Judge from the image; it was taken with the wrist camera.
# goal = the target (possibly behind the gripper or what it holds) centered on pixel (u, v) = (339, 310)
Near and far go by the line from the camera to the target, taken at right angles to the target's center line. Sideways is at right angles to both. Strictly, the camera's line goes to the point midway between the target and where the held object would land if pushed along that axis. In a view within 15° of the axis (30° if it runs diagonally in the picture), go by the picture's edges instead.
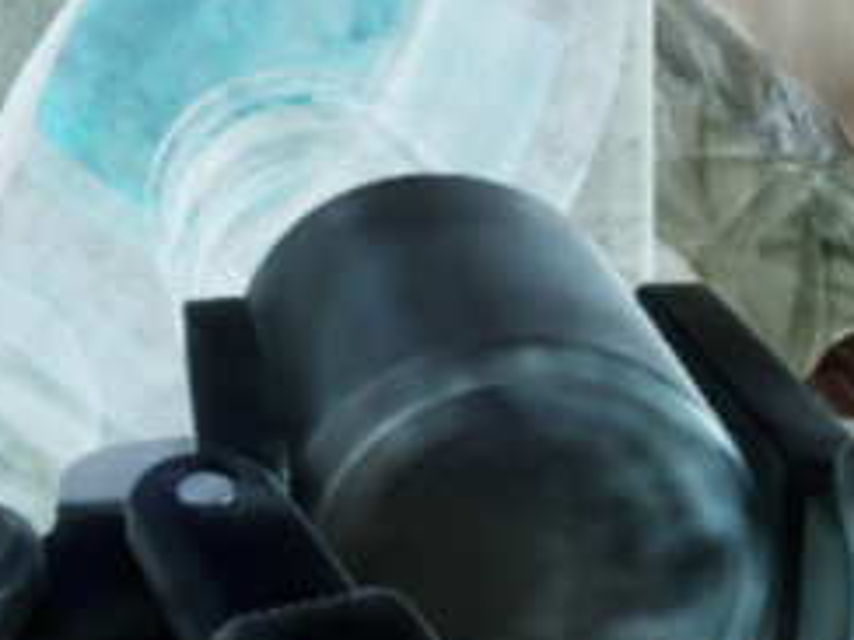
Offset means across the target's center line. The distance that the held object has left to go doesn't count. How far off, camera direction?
6.3 mm too far from the camera.
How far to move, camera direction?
6.3 mm toward the camera.
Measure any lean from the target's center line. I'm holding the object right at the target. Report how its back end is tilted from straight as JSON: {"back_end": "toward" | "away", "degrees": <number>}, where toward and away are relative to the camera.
{"back_end": "away", "degrees": 5}
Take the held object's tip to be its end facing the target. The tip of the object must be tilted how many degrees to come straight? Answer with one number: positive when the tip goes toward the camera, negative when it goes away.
-5°
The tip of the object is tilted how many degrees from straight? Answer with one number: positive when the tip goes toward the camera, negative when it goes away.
+5°
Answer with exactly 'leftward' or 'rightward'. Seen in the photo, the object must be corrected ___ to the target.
leftward
